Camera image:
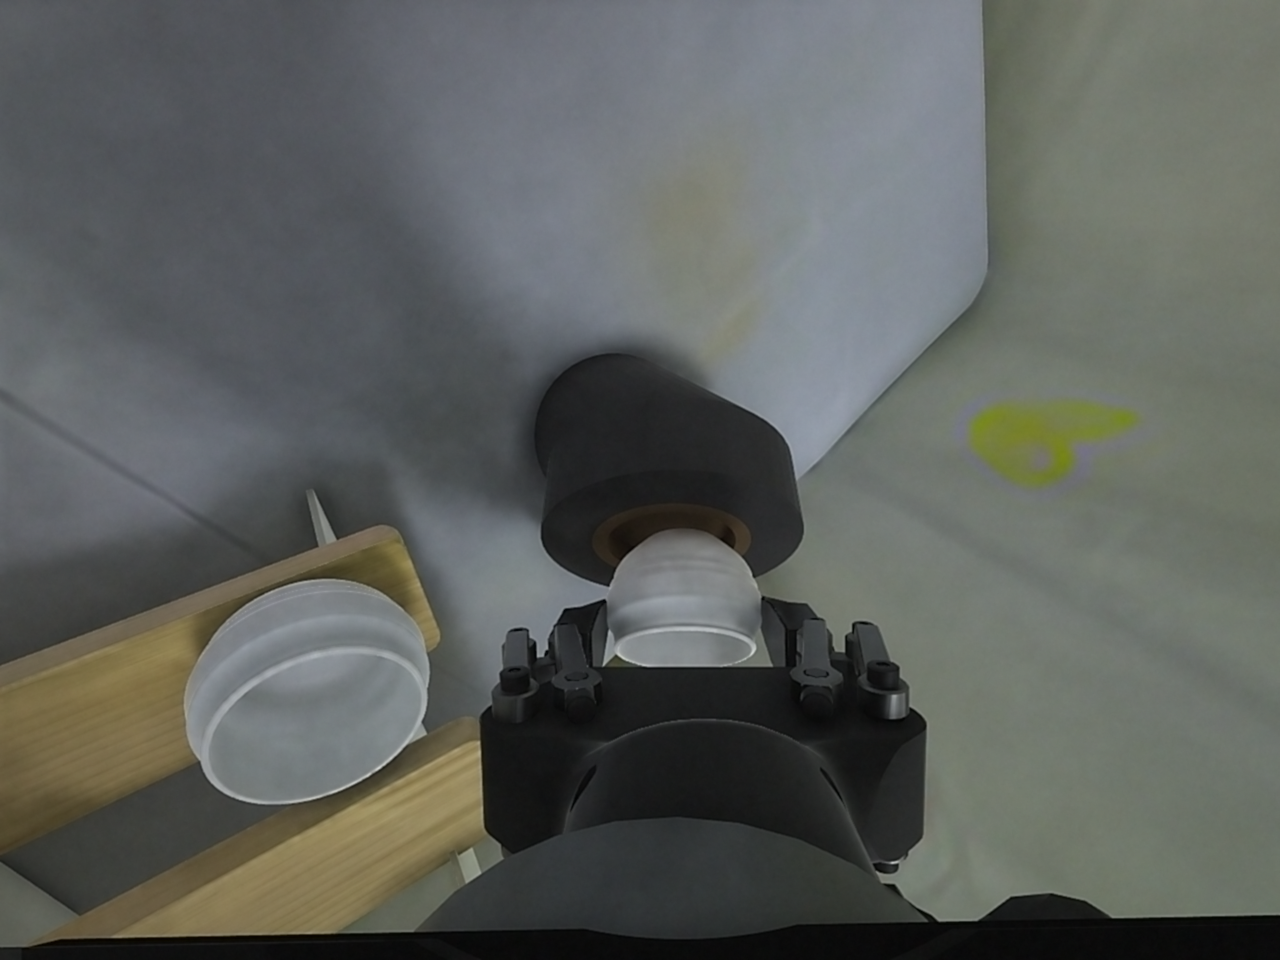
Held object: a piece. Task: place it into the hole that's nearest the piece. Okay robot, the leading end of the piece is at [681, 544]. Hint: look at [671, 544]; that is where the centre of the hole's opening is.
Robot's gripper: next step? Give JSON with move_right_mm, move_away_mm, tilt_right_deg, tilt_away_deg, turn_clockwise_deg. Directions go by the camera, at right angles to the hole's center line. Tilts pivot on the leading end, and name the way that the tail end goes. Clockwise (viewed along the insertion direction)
{"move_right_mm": -4.4, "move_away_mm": 7.0, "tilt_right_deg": 1, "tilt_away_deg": -1, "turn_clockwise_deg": 0}
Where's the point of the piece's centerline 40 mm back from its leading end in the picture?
[684, 639]
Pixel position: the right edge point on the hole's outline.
[735, 542]
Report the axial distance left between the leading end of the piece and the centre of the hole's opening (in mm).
4.0 mm
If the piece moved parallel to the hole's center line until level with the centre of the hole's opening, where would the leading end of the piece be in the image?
[681, 536]
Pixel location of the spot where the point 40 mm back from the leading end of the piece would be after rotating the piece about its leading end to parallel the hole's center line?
[685, 638]
